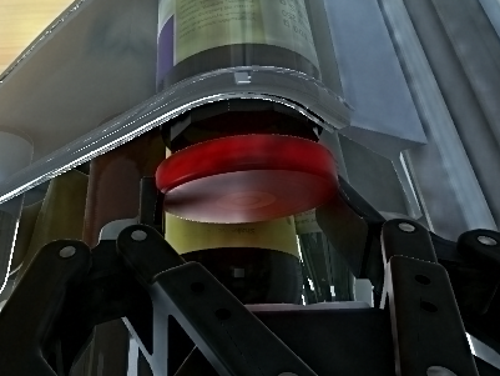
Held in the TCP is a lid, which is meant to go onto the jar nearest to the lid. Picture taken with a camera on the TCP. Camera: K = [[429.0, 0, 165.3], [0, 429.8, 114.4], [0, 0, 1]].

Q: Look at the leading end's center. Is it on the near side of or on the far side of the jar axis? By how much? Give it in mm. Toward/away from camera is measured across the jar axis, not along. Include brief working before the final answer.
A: Leading end at x=242, y=172, jar at x=242, y=150
Gap along the axis ≈ 11.3 mm
Pushed straight on, it lands at x=239, y=144
Its miss has a component of 5.6 px to the near side
Scale that way ≈ 1.19 px/mm
Offset = 5.6 / 1.19 = 4.7 mm
Final answer: 4.7 mm to the near side

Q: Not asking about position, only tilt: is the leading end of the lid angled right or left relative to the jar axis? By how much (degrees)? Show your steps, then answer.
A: Leading end at x=242, y=172
10 mm back along its center line: x=245, y=198
If it were straight, that would be at x=245, y=197
The difference has a component of 0.4 px right
At about 2.84 px/mm, that's 0.4 / 2.84 = 0.1 mm
Its tail end leans asin(0.1 / 10) = 1° that way, so its leading end points left
Final answer: 1 degree left

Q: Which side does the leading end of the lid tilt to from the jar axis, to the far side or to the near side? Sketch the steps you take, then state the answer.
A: If it were straight, the lid would be seen about 66° from end-on
It's seen about 69° from end-on
Its tail end leans 69 - 66 = 3° to the far side, so its leading end points to the near side
Final answer: Near side

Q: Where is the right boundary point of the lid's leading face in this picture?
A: x=333, y=163

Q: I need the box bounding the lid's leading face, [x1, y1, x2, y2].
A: [155, 133, 333, 199]

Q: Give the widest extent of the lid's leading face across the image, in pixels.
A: 178

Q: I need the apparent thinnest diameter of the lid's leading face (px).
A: 64

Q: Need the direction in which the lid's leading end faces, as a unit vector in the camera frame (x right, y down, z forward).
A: [-0.02, -0.88, 0.48]

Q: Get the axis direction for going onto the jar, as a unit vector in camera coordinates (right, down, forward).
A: [0.00, -0.85, 0.53]

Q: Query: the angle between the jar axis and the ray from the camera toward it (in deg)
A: 63

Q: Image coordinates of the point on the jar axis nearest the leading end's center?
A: x=245, y=176
